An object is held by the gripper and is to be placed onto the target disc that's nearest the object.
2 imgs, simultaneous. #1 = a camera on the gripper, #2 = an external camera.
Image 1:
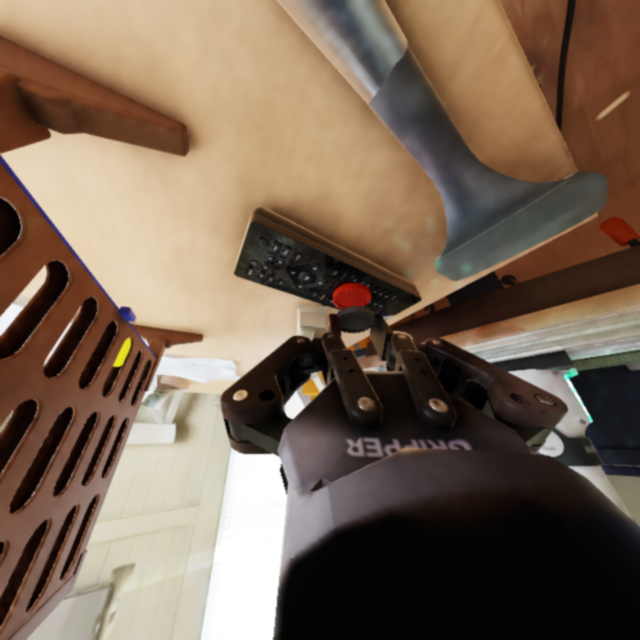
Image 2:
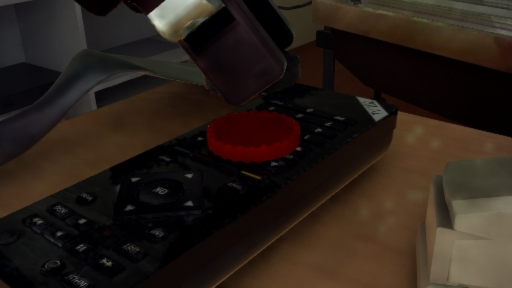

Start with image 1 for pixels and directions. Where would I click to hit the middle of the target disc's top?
(351, 300)
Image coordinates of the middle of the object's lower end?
(354, 317)
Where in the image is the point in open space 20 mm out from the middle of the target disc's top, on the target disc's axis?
(354, 320)
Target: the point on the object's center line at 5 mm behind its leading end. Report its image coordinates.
(354, 322)
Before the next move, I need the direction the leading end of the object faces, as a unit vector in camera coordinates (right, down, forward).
[0.01, -0.84, 0.55]
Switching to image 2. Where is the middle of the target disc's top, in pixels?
(253, 126)
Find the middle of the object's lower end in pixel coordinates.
(252, 80)
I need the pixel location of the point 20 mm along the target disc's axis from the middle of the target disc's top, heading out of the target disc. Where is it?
(251, 72)
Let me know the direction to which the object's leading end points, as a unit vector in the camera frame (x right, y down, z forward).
[0.10, 0.89, 0.44]
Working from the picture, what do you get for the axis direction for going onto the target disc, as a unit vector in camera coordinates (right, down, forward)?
[0.02, 0.90, 0.43]
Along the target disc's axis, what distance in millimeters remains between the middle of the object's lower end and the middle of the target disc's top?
17.2 mm
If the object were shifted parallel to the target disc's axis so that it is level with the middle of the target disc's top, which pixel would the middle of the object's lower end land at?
(253, 126)
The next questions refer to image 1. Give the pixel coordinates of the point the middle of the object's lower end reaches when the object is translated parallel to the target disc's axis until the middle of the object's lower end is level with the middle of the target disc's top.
(352, 300)
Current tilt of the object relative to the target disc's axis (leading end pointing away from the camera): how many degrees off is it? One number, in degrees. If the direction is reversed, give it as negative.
+4.2
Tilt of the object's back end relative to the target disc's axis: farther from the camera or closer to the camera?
Closer
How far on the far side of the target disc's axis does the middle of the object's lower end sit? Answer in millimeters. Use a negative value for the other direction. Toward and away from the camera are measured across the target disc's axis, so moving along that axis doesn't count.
+0.3
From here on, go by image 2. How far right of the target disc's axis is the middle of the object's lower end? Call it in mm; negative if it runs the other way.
+0.2
